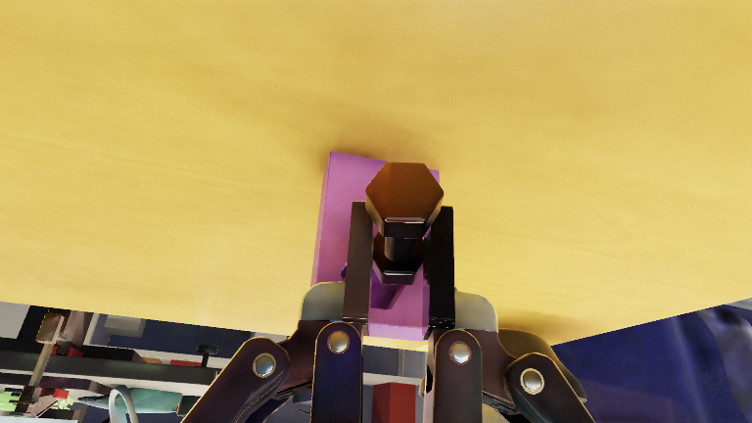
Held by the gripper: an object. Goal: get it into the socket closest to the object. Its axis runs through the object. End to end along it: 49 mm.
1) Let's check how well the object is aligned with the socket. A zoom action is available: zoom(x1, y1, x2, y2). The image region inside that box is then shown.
zoom(300, 120, 550, 370)
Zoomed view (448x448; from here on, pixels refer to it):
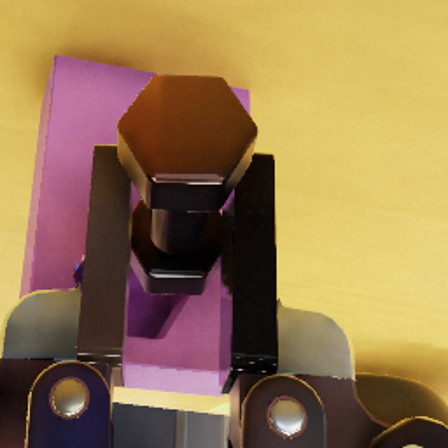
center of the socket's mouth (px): (134, 280)
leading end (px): (174, 253)
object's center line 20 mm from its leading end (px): (179, 210)
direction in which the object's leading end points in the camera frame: [0.00, 0.49, 0.87]
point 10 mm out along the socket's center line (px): (145, 265)
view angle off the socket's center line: 23°

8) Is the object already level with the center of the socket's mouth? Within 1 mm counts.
no
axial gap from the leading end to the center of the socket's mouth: 13.8 mm
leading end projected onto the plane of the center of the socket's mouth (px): (156, 274)
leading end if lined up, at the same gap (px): (150, 259)

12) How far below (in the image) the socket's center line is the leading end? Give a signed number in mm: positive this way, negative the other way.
-1.8

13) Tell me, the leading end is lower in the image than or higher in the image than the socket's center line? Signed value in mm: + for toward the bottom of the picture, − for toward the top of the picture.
-1.8

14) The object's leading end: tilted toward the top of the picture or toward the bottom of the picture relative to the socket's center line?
down

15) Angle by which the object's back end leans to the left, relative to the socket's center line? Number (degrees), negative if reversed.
14

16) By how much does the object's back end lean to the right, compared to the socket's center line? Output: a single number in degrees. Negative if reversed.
-14

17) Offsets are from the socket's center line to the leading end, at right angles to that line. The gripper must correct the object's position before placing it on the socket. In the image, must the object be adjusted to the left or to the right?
To the left

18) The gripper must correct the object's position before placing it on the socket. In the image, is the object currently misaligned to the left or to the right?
To the right
